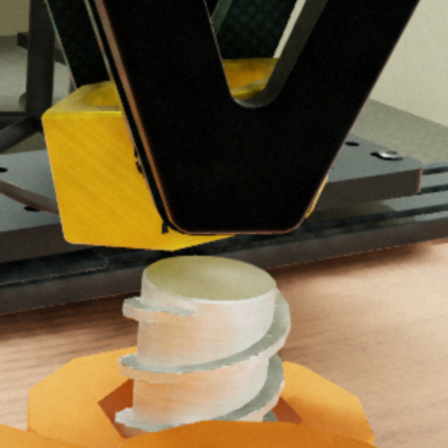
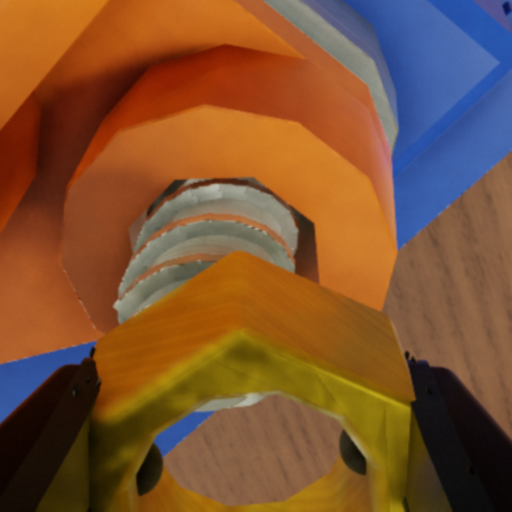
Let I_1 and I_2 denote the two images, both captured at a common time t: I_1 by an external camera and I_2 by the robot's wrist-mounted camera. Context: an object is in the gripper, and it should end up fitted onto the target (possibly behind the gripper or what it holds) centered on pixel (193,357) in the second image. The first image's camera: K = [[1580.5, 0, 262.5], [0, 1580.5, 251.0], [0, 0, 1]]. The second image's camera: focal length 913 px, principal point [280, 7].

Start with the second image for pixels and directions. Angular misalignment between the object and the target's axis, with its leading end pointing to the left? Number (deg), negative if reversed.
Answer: 5
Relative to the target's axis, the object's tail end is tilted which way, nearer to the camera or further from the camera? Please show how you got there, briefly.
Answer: Leading end at [249, 404]
10 mm back along its center line: [251, 470]
If it were straight, that would be at [237, 488]
The difference has a component of 18.2 px nearer to the camera
At about 8.03 px/mm, that's 18.2 / 8.03 = 2.3 mm
Its tail end leans asin(2.3 / 10) = 13° that way, so its leading end points further from the camera
Answer: nearer
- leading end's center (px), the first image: [200, 212]
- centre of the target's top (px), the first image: [210, 276]
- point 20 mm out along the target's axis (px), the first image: [223, 113]
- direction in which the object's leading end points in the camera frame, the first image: [0.15, 0.95, 0.26]
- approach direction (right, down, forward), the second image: [0.08, -0.37, 0.93]
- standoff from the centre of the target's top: 5.8 mm
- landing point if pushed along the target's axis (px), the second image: [255, 363]
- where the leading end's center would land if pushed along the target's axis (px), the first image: [196, 257]
